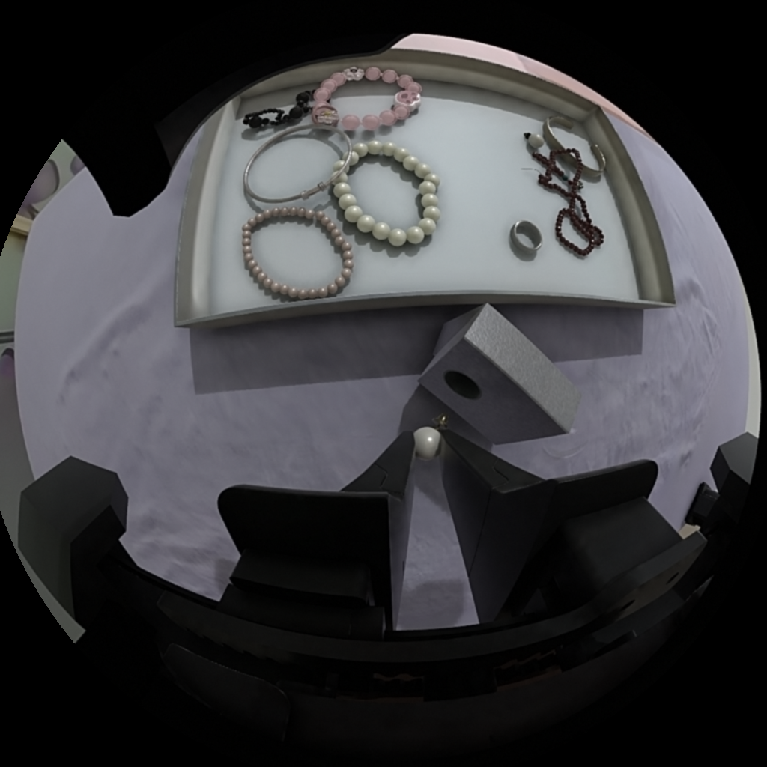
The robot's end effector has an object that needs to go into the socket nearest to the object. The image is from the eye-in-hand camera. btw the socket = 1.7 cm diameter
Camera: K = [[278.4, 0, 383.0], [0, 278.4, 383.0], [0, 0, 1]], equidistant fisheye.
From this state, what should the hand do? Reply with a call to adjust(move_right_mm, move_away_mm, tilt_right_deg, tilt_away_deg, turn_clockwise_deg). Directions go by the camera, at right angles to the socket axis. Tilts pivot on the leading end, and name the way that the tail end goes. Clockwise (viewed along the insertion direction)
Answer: adjust(-1.1, -1.3, -1, -7, 0)
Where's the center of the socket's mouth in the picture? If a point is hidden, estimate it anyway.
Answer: (462, 385)
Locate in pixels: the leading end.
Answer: (446, 414)
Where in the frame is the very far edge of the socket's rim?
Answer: (457, 393)
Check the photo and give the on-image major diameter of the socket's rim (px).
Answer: 40 px
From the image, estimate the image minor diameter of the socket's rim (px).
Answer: 19 px
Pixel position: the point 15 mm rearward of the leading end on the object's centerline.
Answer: (425, 445)
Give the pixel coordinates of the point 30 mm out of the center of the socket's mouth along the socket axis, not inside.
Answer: (422, 444)
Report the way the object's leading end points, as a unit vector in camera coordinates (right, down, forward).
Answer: [0.58, -0.78, 0.22]
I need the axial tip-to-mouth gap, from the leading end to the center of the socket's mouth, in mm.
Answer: 14.2 mm
